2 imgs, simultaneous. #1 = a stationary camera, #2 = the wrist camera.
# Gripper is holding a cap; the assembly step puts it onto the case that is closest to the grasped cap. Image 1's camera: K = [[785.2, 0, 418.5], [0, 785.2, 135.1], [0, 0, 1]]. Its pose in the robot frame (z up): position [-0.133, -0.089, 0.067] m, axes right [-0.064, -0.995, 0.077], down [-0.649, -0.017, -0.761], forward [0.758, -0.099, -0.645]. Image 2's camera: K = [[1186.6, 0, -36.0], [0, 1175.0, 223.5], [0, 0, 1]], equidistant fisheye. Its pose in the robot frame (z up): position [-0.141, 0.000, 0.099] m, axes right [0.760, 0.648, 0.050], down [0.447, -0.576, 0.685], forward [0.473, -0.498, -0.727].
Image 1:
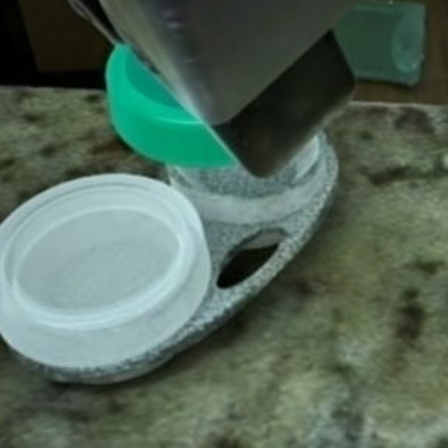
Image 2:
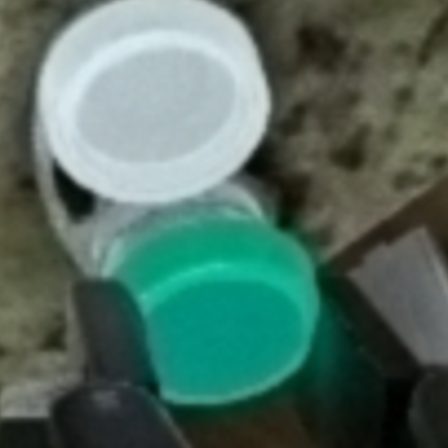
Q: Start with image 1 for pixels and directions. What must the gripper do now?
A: Tilt the cap's back end 2.7 degrees further from the camera, pivoting on its leading end. Shift the cap 0.5 cm to the right and 0.2 cm further from the camera. Then push it straight on.
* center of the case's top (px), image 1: [246, 144]
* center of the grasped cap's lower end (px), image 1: [212, 100]
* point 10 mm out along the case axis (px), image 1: [242, 99]
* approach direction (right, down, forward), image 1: [-0.08, 0.76, 0.64]
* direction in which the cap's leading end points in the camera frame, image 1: [-0.09, 0.73, 0.68]
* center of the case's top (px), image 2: [185, 265]
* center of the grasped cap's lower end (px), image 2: [209, 296]
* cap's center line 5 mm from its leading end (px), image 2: [214, 321]
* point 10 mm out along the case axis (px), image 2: [196, 312]
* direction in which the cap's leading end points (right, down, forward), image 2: [-0.01, -0.67, 0.74]
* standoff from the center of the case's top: 1.2 cm
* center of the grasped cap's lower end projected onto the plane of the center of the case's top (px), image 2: [194, 240]
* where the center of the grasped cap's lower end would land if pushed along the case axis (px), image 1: [218, 154]
